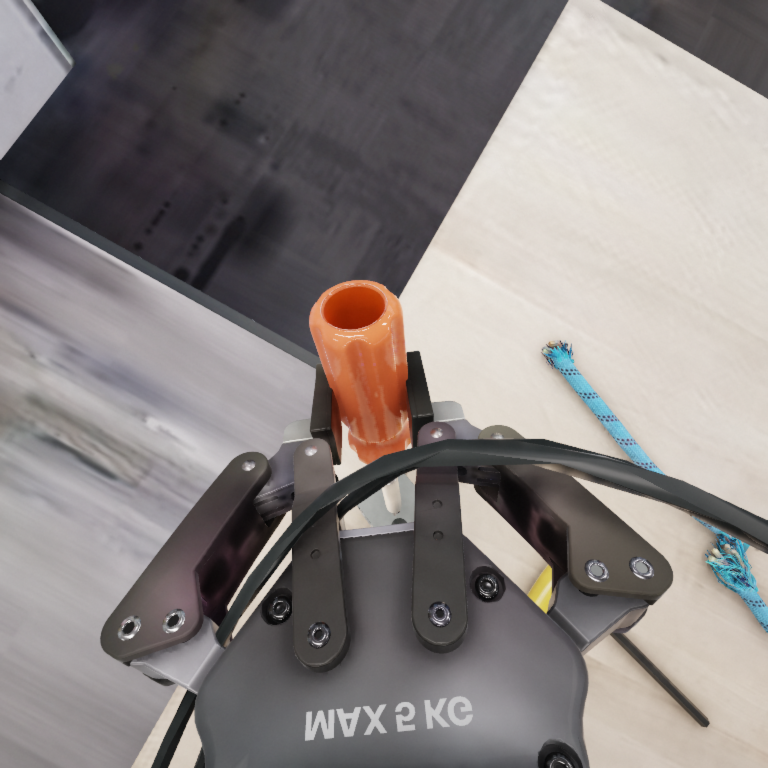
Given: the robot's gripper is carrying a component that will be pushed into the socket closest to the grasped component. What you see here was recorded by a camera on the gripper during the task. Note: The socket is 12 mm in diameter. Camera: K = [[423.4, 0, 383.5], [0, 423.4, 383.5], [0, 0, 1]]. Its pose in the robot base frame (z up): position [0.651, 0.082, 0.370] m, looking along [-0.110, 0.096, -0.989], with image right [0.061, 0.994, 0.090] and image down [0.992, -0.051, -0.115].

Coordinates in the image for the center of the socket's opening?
[399, 526]
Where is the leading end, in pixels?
[395, 513]
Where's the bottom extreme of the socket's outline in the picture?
[399, 535]
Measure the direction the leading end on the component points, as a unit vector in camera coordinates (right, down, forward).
[0.09, 0.58, 0.81]
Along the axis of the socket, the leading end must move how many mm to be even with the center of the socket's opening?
Can't tell exactly from nearly end-on: about 4 to 37 mm. A side view would help.
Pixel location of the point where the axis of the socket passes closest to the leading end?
[397, 518]
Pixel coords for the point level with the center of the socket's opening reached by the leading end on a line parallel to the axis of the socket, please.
[397, 521]
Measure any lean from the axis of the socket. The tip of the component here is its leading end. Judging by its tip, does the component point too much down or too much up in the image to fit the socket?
down
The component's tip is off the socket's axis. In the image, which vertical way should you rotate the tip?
Up
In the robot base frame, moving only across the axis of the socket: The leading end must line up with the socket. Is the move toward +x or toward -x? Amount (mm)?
3.3 mm +x
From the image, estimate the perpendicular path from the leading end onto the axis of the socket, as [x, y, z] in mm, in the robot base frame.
[3.3, 0.7, 1.6]
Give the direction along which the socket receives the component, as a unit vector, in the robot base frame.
[0.41, 0.15, -0.90]
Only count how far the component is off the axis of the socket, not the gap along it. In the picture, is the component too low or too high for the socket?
It's too high in the picture.
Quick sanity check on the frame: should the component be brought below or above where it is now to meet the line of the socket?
Below
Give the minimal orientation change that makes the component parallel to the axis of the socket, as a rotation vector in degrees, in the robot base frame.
[0, 5, 1]
